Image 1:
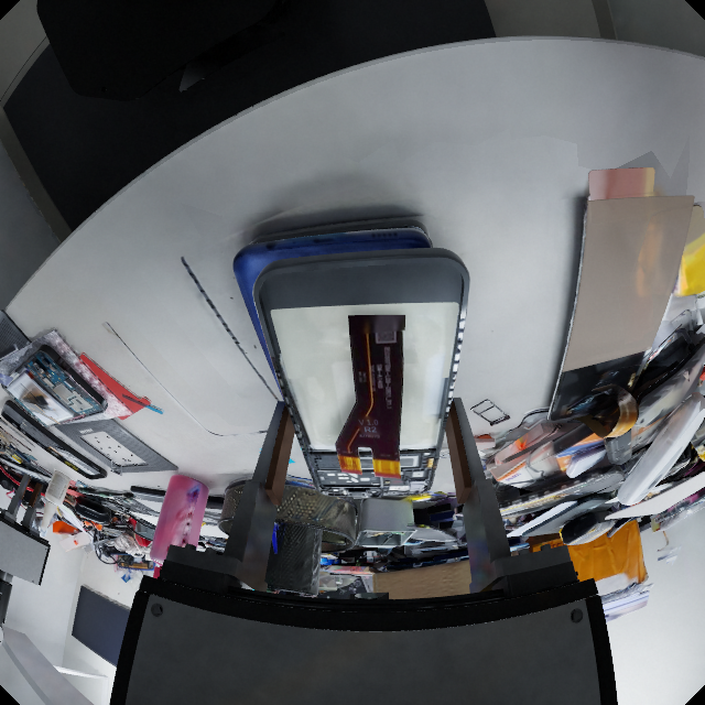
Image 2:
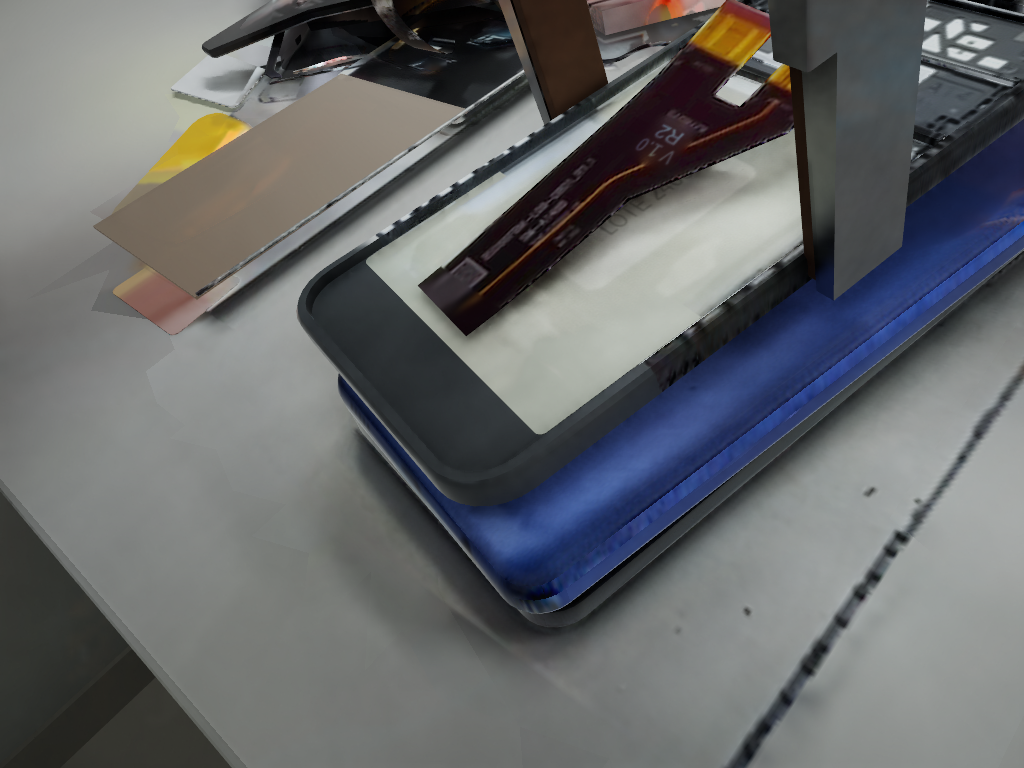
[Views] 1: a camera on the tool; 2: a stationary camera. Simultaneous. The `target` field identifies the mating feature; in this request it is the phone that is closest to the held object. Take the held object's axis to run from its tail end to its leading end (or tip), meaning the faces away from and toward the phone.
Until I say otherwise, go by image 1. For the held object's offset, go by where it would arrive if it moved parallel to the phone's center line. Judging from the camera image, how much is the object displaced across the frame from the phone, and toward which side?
9.2 mm toward the right

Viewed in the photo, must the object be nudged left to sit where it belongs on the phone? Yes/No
Yes

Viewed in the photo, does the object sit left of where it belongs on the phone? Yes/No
No

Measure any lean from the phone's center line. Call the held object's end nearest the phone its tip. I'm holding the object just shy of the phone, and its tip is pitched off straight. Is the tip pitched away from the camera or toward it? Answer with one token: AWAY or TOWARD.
AWAY

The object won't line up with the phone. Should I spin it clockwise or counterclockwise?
Spin it 2° counterclockwise.

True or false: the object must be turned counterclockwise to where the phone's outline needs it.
True
